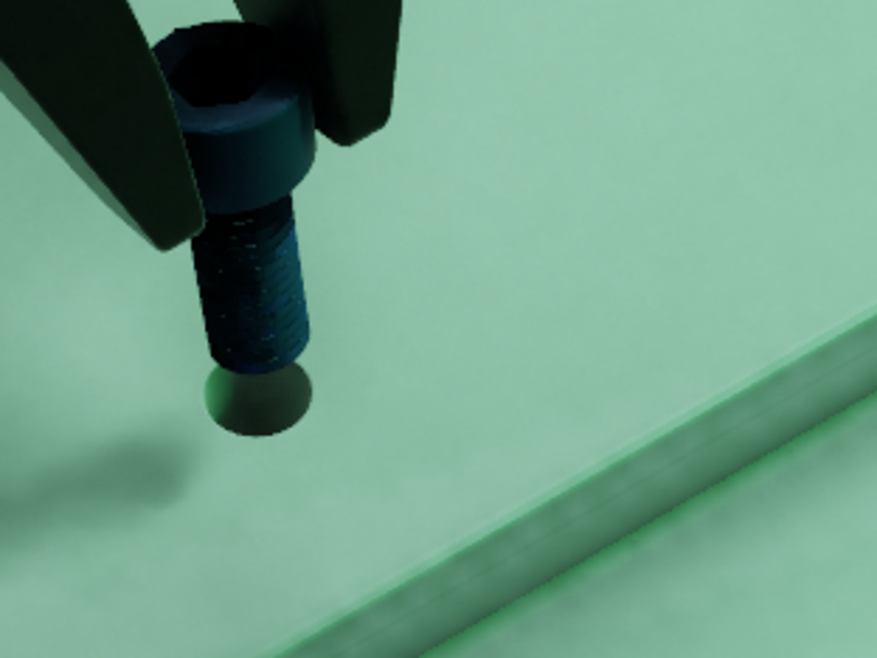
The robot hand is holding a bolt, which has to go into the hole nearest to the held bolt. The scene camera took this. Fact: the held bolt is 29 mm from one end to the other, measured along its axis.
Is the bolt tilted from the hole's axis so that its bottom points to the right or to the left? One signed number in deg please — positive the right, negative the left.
4
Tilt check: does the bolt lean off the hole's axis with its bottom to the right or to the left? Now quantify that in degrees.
4 degrees right
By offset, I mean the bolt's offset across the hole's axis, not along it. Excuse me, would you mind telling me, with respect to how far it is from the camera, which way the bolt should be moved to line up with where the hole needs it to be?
Farther from the camera
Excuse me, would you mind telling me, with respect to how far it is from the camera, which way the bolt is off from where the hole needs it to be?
Too near the camera
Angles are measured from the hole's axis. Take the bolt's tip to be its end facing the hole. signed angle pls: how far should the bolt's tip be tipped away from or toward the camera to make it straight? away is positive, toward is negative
+6°
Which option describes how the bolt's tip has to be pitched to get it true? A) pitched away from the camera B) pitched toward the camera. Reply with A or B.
A
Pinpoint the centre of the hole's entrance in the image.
[257, 392]
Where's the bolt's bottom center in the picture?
[260, 342]
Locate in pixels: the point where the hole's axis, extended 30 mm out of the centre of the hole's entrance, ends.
[243, 152]
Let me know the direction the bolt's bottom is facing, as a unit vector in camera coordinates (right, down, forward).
[0.06, 0.65, 0.76]
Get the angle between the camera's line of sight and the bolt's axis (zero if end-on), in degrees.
44
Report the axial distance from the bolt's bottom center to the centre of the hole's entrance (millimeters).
12.2
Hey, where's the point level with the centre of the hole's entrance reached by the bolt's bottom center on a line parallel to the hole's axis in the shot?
[264, 432]
